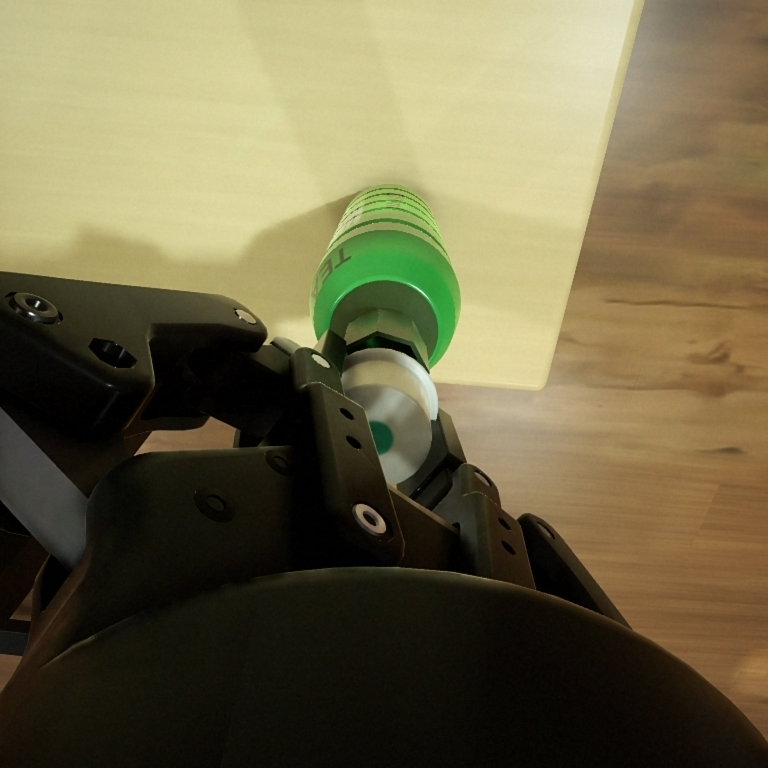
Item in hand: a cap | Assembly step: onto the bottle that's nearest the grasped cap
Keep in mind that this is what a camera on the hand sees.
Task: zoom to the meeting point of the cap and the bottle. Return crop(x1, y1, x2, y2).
crop(270, 260, 500, 490)
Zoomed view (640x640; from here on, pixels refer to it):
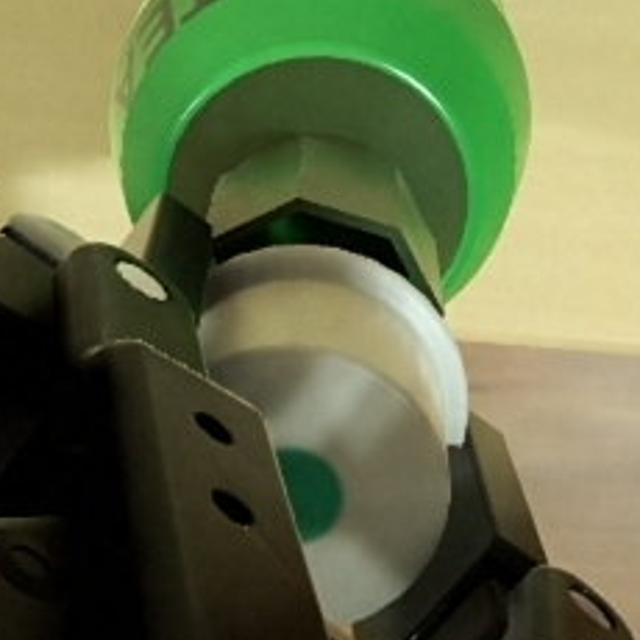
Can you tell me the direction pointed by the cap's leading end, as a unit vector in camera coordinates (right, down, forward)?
[0.04, -0.34, 0.94]
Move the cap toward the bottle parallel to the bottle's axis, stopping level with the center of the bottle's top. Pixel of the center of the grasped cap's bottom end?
(302, 381)
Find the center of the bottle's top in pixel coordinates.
(309, 323)
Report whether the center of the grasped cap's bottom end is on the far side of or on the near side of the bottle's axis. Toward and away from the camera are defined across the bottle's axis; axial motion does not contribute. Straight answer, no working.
far side
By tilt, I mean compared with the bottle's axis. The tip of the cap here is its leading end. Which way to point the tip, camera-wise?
Toward the camera.
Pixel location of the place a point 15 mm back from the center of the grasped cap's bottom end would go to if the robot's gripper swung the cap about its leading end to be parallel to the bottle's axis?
(296, 477)
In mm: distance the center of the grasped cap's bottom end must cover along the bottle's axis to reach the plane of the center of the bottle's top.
5 mm
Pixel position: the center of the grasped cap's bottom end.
(301, 402)
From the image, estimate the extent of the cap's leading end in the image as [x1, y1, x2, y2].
[138, 243, 466, 550]
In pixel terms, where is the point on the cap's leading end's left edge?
(134, 391)
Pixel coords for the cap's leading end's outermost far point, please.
(291, 551)
